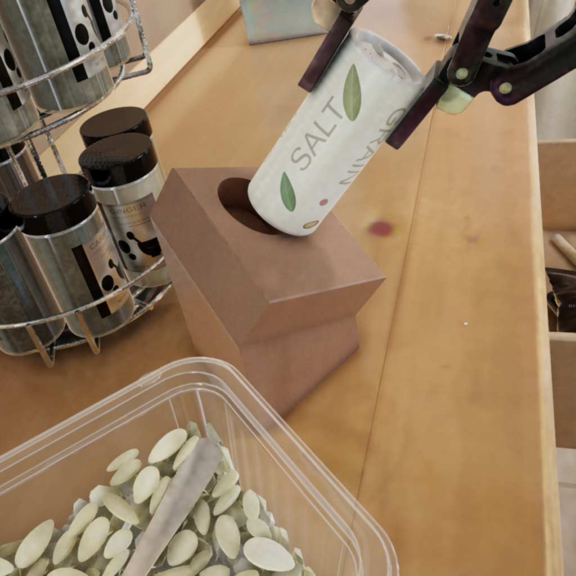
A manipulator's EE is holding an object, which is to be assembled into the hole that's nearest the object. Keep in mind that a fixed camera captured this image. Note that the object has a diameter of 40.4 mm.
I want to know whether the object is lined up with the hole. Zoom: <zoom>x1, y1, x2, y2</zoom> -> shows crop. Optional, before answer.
<zoom>200, 10, 480, 290</zoom>
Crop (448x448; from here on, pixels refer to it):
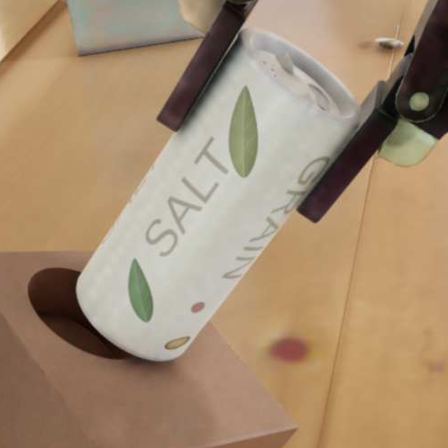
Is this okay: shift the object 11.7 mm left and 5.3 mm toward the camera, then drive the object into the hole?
No. Swing the object's back end 3° left, pivoting on its leading end. Then make that move, and push it straight in.
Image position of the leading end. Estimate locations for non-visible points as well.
[129, 317]
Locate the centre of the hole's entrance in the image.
[88, 312]
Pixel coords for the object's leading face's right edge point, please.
[181, 352]
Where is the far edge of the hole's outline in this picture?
[107, 284]
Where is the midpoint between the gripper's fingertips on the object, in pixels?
[241, 163]
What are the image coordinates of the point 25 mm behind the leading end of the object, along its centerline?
[171, 258]
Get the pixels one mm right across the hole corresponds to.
3.2
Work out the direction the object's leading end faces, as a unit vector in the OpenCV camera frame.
[-0.51, 0.63, 0.58]
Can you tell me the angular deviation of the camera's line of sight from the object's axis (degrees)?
60°
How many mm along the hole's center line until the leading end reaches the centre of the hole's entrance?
3.2 mm
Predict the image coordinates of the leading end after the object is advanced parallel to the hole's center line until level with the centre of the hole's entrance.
[125, 324]
